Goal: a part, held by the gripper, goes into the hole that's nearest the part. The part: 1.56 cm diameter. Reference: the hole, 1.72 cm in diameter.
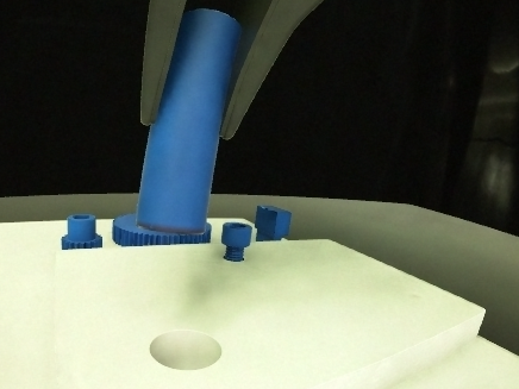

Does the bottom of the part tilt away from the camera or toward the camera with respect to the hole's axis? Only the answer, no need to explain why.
toward

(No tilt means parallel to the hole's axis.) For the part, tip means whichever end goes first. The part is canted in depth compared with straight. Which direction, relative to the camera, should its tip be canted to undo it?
Away from the camera

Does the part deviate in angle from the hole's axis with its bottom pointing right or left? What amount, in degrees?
left, 2.8°

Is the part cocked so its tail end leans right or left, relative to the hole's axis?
right

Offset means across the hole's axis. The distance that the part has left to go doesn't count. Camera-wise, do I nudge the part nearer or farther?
nearer

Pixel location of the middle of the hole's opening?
x=185, y=347

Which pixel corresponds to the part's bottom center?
x=170, y=230

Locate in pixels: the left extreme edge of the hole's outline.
x=149, y=346

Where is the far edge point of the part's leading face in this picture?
x=171, y=227

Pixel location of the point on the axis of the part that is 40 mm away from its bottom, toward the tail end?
x=201, y=57

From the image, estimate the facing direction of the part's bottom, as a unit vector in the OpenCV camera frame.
[-0.15, 0.98, 0.11]

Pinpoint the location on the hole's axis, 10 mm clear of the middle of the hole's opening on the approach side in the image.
x=186, y=310

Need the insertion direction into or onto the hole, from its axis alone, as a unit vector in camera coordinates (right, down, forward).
[-0.16, 0.95, 0.28]

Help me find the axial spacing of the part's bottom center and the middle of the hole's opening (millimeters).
27.2 mm

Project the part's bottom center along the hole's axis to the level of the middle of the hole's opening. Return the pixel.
x=167, y=337

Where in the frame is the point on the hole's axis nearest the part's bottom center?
x=190, y=236

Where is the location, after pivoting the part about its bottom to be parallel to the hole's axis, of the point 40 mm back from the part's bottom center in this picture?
x=193, y=47
